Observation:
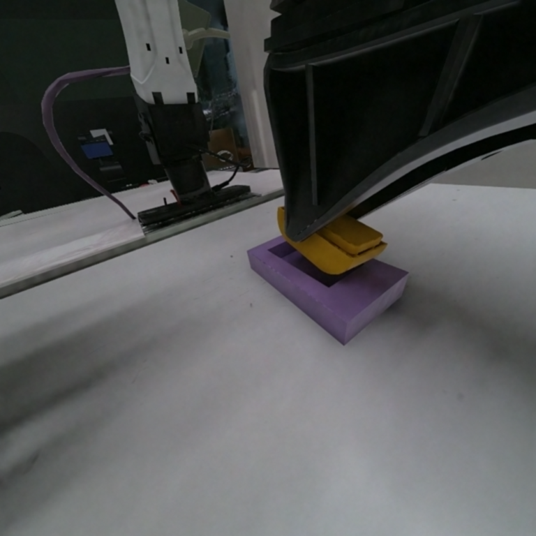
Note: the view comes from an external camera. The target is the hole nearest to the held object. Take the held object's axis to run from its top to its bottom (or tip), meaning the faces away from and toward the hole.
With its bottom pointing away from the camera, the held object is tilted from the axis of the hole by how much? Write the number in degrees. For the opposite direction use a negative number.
4

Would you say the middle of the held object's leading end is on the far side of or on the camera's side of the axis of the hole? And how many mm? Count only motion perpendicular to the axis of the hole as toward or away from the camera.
2.4 mm to the camera's side
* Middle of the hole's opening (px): (309, 256)
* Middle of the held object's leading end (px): (319, 248)
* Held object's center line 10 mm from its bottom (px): (323, 236)
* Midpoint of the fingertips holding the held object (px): (323, 236)
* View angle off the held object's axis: 58°
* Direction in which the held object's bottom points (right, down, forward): [-0.10, 0.75, 0.66]
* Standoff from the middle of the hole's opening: 7.5 mm
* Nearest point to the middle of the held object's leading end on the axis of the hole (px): (309, 247)
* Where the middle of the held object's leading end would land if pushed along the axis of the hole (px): (319, 257)
